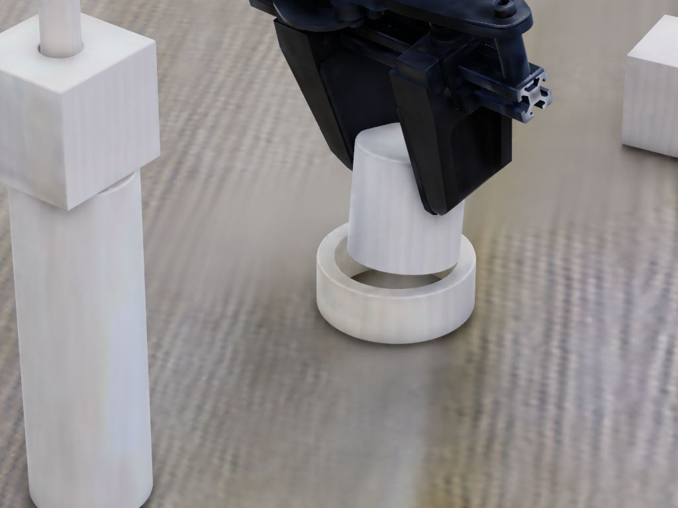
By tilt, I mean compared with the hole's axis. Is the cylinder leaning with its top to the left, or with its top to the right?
Top to the right
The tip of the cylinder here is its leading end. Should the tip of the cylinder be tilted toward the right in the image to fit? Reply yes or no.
yes
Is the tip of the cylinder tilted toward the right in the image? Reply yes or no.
no
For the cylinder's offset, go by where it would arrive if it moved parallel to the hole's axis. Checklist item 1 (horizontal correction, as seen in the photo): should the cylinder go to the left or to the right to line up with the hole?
Left
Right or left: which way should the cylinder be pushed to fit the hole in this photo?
It should be pushed to the left.
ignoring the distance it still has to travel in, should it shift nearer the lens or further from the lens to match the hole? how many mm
further from the lens, 7 mm
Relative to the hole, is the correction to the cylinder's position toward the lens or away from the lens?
Away from the lens
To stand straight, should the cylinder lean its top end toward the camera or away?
toward
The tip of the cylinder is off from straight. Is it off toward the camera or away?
toward
